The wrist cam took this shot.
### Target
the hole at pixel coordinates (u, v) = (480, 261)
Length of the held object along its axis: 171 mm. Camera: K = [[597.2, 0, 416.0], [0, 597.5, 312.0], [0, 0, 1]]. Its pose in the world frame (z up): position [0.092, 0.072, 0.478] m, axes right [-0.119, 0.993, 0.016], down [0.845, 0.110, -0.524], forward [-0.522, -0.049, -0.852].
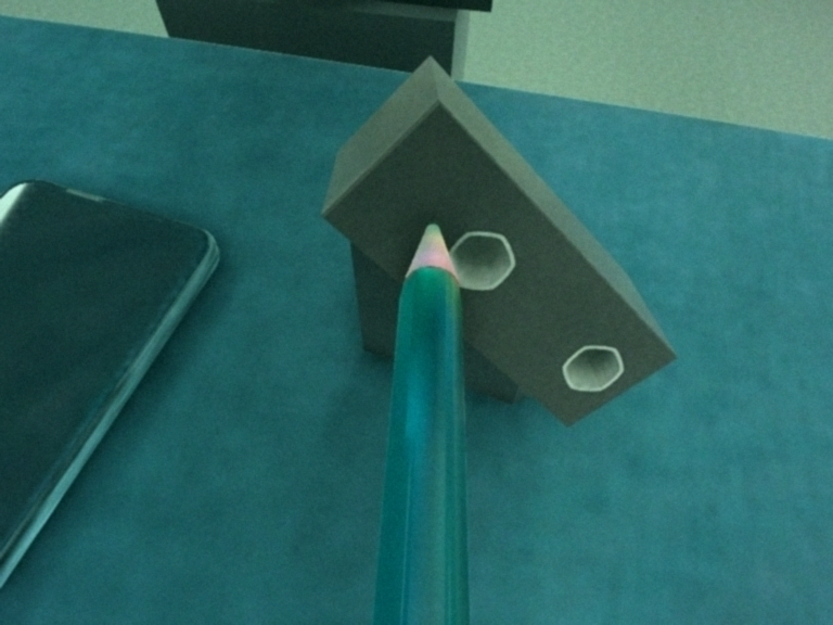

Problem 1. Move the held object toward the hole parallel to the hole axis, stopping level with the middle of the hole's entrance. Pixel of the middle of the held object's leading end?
(432,214)
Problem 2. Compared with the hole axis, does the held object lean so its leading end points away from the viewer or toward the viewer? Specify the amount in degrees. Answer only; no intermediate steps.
toward, 7.9°
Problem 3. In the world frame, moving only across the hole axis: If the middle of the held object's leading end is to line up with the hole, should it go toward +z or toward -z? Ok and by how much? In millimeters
-z, 7 mm
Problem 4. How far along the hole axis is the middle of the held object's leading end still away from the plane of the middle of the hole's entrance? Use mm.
1 mm
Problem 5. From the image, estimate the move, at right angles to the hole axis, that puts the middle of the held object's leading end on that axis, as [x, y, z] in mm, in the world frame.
[2.2, 7.7, -7.1]
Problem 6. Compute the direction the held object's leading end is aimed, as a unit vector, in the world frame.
[-0.96, -0.07, -0.27]
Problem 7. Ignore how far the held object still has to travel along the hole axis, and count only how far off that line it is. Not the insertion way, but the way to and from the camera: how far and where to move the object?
9 mm farther from the camera
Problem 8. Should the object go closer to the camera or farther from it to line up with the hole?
Farther
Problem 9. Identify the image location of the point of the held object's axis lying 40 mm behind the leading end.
(425,460)
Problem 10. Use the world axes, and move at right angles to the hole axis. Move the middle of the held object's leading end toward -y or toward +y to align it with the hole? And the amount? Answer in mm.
+y, 8 mm
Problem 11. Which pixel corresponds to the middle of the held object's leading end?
(433,217)
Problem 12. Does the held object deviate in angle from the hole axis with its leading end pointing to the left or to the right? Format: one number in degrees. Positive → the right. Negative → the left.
4.7
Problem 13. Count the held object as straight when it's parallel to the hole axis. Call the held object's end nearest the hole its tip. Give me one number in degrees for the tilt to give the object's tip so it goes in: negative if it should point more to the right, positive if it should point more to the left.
+4.7°
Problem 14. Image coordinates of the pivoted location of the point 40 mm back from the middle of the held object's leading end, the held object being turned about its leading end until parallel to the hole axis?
(452,416)
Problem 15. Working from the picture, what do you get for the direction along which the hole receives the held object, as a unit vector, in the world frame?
[-0.90, -0.12, -0.41]
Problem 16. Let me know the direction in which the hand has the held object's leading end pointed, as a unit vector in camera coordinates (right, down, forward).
[0.04, -0.68, 0.74]
